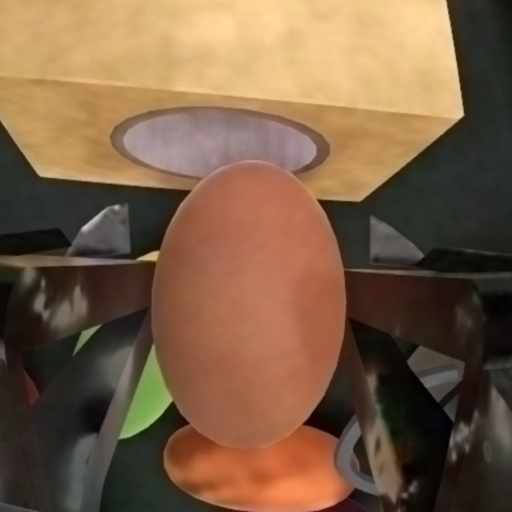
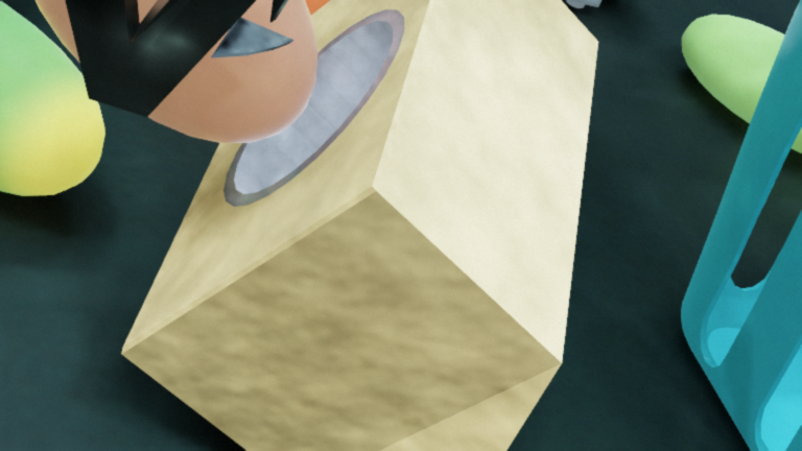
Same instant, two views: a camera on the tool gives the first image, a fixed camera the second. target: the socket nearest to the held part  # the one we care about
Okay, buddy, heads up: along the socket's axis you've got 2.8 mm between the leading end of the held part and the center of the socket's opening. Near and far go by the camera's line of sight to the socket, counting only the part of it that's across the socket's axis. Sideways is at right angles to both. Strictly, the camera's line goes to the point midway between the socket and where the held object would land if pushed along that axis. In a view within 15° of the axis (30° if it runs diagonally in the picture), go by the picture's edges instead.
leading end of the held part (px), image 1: (254, 164)
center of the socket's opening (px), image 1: (219, 150)
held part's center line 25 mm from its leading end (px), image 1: (250, 274)
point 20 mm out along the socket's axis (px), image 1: (215, 237)
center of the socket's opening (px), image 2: (311, 105)
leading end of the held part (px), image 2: (292, 119)
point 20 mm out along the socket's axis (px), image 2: (233, 32)
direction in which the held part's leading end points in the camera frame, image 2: [0.63, 0.66, 0.40]
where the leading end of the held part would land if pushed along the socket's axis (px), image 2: (303, 129)
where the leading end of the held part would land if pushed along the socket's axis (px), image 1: (255, 153)
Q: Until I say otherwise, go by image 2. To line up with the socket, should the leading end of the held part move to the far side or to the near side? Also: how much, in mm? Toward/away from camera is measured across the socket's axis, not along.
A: 6.8 mm to the far side
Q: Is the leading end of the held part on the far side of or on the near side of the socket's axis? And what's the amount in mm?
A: 6.8 mm to the near side
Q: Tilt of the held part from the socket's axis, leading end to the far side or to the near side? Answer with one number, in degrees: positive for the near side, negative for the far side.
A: -1
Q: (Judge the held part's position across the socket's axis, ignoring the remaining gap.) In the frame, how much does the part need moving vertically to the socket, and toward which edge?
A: 4.3 mm, toward the top edge
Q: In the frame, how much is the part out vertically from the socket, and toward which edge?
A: 4.3 mm, toward the bottom edge
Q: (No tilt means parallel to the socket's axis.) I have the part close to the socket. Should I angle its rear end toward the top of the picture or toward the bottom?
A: Bottom
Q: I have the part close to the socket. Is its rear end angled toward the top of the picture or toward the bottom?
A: Top
